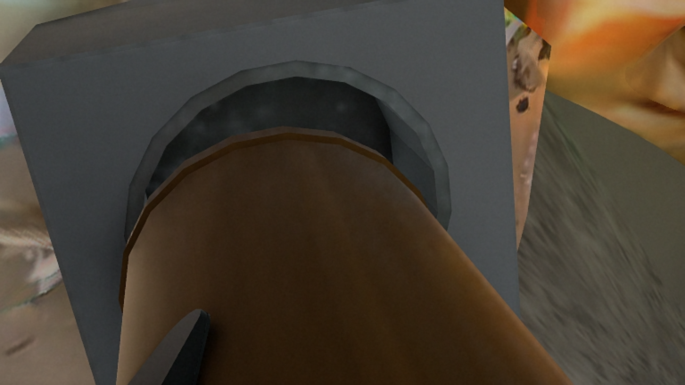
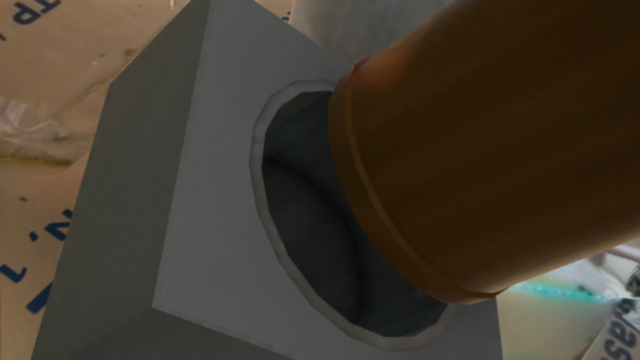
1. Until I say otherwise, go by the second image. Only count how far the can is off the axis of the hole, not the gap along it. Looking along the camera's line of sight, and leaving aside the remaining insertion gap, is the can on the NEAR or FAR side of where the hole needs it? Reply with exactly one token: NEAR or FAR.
FAR
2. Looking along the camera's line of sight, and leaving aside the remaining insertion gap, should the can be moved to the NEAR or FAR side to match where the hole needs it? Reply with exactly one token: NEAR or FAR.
NEAR
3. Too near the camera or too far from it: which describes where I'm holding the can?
Too far from it.
